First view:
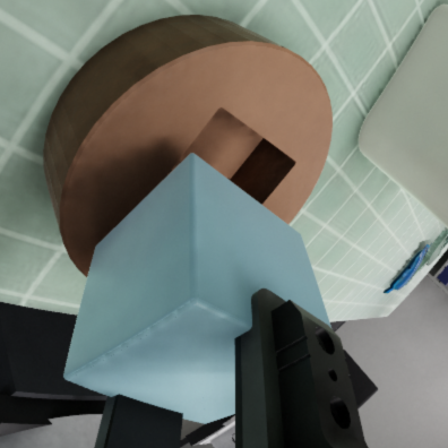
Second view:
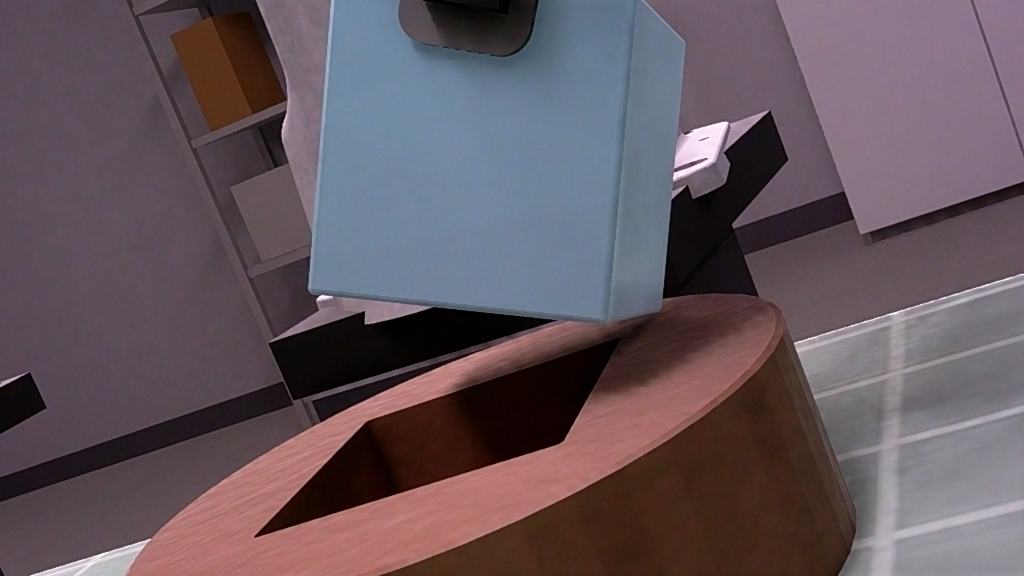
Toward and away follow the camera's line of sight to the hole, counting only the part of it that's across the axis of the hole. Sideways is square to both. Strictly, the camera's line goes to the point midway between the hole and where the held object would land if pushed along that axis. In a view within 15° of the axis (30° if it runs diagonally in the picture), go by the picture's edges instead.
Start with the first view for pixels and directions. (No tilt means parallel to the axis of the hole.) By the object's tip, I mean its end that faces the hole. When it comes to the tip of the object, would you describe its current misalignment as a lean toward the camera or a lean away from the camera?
Away

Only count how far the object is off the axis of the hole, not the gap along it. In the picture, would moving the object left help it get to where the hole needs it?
No

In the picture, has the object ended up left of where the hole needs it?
Yes

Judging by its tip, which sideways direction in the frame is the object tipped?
Right

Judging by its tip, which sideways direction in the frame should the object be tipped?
Left

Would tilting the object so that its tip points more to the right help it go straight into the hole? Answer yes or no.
no
